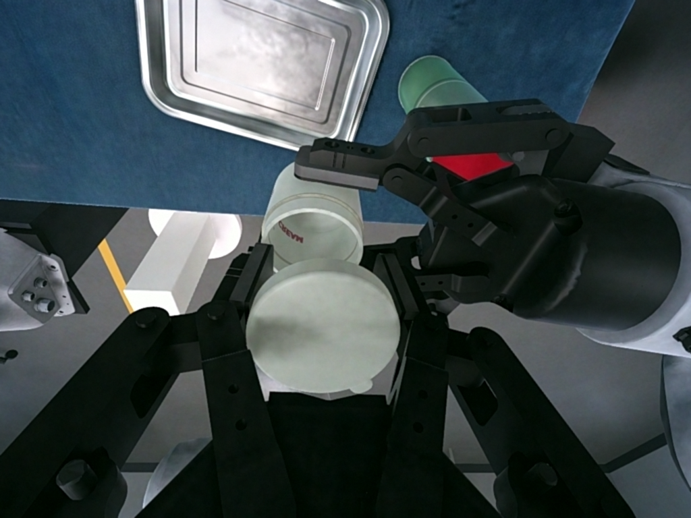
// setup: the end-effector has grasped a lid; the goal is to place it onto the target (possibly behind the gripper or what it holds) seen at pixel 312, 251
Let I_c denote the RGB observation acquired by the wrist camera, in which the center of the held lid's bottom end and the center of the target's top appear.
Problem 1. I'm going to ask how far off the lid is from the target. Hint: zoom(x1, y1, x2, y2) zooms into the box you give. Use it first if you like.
zoom(220, 170, 450, 400)
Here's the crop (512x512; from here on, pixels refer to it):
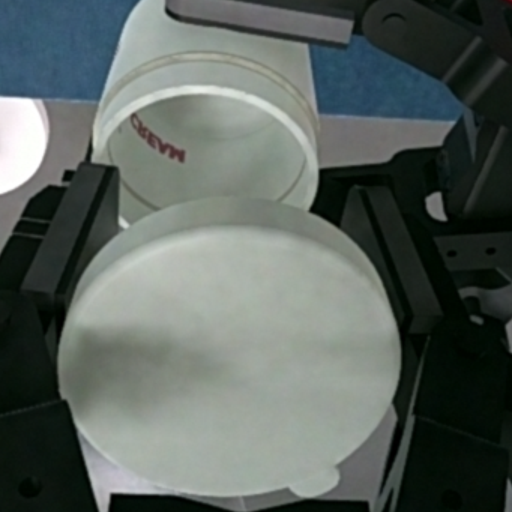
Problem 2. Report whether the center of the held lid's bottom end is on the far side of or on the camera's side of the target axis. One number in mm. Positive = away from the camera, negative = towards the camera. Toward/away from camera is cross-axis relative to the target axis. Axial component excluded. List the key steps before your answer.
Leading end at [231, 336], target at [205, 181]
Gap along the axis ≈ 36.2 mm
Pushed straight on, it lands at [236, 192]
Its miss has a component of 9.7 px away from the camera
Scale that way ≈ 3.72 px/mm
Offset = 9.7 / 3.72 = 2.6 mm
Answer: 2.6
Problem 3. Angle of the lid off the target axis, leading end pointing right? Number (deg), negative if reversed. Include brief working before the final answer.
Leading end at [231, 336]
10 mm back along its center line: [232, 377]
If it were straight, that would be at [229, 388]
The difference has a component of 1.7 px right
At about 6.42 px/mm, that's 1.7 / 6.42 = 0.3 mm
Its tail end leans asin(0.3 / 10) = 2° that way, so its leading end points left
Answer: -2
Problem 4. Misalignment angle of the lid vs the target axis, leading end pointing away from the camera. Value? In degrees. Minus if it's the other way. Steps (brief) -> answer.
Leading end at [231, 336]
10 mm back along its center line: [232, 377]
If it were straight, that would be at [229, 388]
The difference has a component of 9.5 px towards the camera
At about 3.68 px/mm, that's 9.5 / 3.68 = 2.6 mm
Its tail end leans asin(2.6 / 10) = 15° that way, so its leading end points away from the camera
Answer: 15
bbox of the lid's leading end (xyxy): [68, 196, 389, 452]
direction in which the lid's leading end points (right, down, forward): [-0.07, -0.46, 0.89]
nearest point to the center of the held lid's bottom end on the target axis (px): [193, 325]
